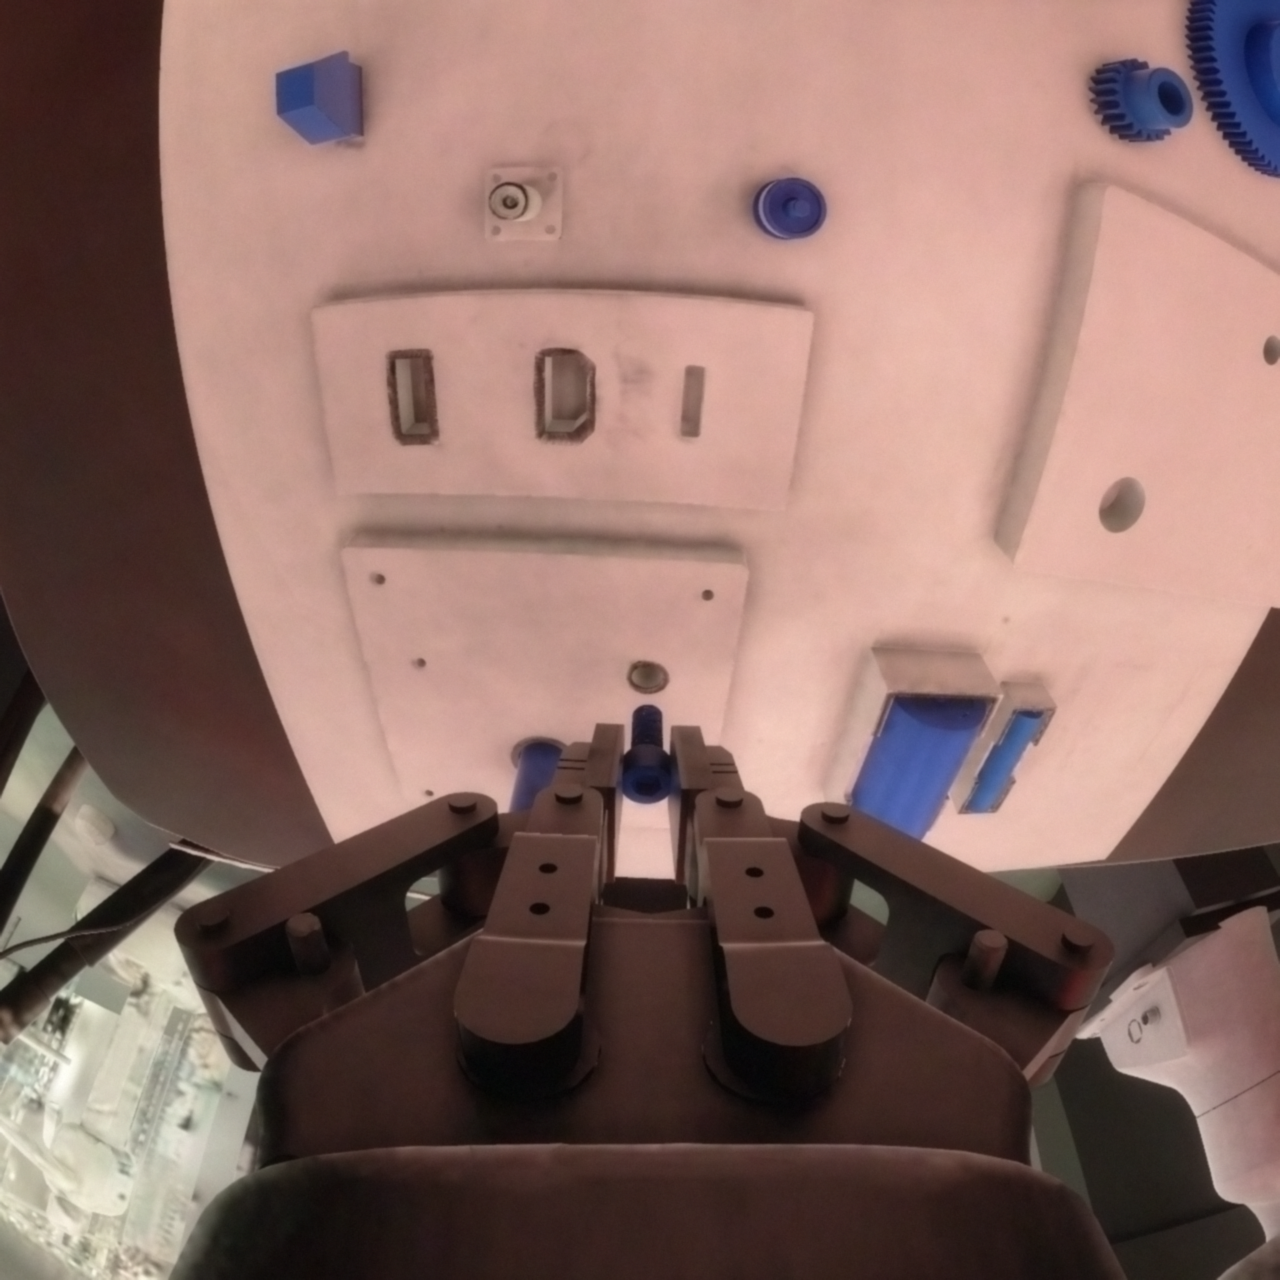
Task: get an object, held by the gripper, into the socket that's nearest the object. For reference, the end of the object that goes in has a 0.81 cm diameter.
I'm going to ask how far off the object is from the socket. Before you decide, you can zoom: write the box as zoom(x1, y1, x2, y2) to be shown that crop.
zoom(560, 640, 740, 820)
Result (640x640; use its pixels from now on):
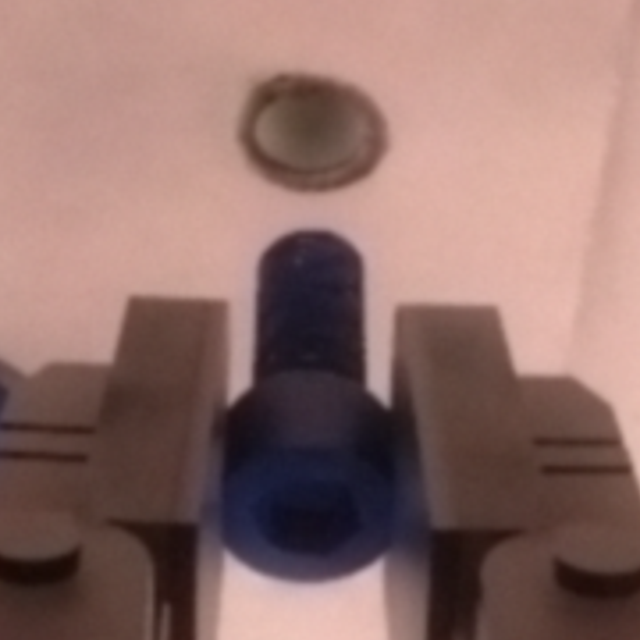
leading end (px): (310, 269)
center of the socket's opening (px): (309, 134)
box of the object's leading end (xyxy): [257, 225, 364, 311]
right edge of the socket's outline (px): (364, 135)
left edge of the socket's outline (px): (254, 132)
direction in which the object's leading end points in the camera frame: [0.02, -0.49, 0.87]
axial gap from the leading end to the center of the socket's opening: 15.9 mm
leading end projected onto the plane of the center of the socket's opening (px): (314, 135)
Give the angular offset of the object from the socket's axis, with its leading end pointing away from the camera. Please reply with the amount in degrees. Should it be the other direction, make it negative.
7
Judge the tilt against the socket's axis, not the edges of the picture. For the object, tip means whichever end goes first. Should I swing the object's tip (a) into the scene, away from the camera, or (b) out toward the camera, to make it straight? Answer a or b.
b
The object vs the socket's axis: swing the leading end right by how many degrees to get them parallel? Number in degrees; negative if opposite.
0
